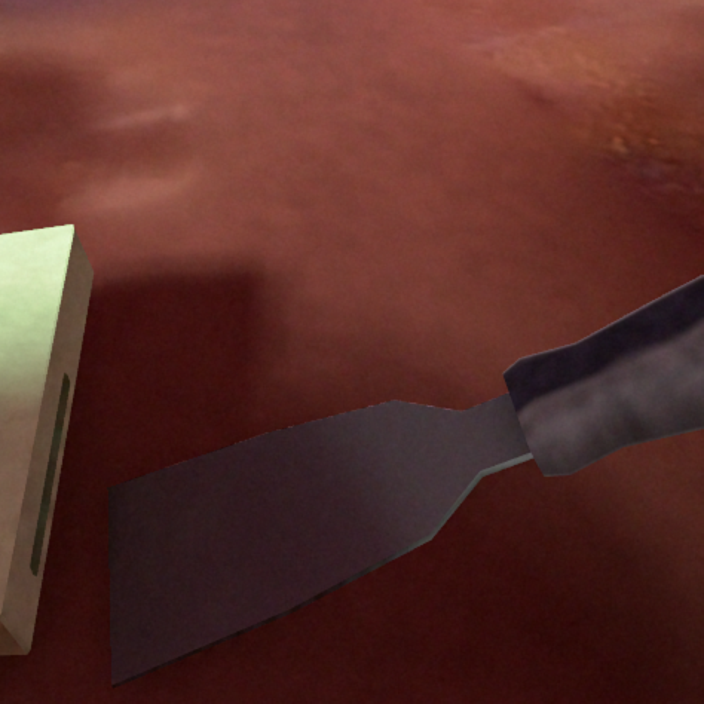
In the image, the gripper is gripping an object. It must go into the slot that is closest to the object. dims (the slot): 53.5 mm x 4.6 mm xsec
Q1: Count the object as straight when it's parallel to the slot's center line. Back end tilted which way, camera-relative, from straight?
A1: Toward the camera.
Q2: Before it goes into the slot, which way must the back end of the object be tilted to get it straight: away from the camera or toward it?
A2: The back end must be tilted 9.0° away from the camera.
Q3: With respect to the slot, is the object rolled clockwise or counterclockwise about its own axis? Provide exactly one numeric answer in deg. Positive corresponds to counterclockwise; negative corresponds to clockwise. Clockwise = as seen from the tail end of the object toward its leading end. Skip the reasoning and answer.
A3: -1.4
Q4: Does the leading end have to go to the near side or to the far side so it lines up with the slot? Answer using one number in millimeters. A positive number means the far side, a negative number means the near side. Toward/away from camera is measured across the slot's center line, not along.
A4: +5
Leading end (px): [110, 580]
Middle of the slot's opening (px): [51, 468]
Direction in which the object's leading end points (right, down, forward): [-0.85, 0.39, 0.36]
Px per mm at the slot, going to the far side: 1.6
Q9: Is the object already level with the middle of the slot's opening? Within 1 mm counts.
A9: No
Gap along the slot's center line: 14 mm
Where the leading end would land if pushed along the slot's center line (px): [48, 583]
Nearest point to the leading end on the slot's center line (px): [111, 463]
